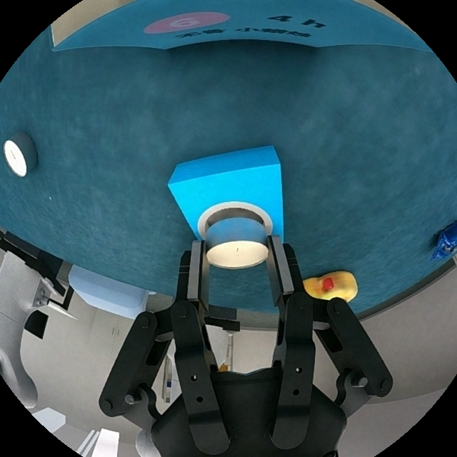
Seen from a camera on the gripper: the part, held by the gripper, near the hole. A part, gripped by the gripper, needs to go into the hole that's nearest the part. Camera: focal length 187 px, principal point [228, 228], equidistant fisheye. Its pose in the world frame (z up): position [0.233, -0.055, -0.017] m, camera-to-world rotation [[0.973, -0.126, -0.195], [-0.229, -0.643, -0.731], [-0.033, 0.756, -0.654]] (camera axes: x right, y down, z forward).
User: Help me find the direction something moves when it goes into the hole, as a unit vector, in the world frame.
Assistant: [0.00, 0.00, -1.00]
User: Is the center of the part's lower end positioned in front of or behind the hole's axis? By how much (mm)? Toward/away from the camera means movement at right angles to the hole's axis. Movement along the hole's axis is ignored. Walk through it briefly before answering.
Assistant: Leading end at [235, 235], hole at [235, 230]
Gap along the axis ≈ 4.2 mm
Pushed straight in, it lands at [235, 230]
Its miss has a component of 0.2 px away from the viewer
Scale that way ≈ 1.0 px/mm
Offset = 0.2 / 1.0 = 0.2 mm
Answer: behind, 0.2 mm
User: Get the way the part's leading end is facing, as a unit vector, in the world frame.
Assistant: [-0.05, 0.13, -0.99]
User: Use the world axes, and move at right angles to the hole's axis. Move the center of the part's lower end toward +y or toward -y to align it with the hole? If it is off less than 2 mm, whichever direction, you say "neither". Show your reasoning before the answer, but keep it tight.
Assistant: Move to the right ≈ -0.6 mm, along [0.98, -0.21, 0.00]
Move away from the viewer ≈ -0.2 mm, along [-0.21, -0.98, 0.00]
y: -0.6 × -0.21 + -0.2 × -0.98 = 0.3 mm
Answer: neither
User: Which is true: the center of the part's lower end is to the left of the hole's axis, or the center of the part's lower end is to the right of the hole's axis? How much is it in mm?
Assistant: right, 0.6 mm
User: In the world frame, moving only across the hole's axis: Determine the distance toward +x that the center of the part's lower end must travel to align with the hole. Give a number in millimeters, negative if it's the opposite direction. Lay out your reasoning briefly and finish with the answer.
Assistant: Move to the right ≈ -0.6 mm, along [0.98, -0.21, 0.00]
Move away from the viewer ≈ -0.2 mm, along [-0.21, -0.98, 0.00]
x: -0.6 × 0.98 + -0.2 × -0.21 = -0.5 mm
Answer: -0.5
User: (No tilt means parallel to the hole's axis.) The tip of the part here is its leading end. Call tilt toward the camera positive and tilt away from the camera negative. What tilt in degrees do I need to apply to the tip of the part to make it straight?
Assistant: -7°
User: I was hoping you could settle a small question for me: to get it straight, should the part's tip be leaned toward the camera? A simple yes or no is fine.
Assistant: No
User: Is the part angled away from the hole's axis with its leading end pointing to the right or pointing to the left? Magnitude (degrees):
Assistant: left, 4 degrees
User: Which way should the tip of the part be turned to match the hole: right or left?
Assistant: Right
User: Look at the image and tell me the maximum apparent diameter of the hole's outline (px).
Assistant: 61 px
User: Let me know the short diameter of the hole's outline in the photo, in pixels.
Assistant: 40 px
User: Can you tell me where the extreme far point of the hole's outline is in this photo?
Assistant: [234, 247]
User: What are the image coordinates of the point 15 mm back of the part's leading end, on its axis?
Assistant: [237, 256]
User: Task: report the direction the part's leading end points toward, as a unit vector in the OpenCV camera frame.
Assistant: [-0.04, -0.82, 0.56]
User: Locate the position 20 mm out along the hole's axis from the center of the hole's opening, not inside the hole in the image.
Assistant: [234, 256]
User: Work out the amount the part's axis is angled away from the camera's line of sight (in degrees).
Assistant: 58 degrees
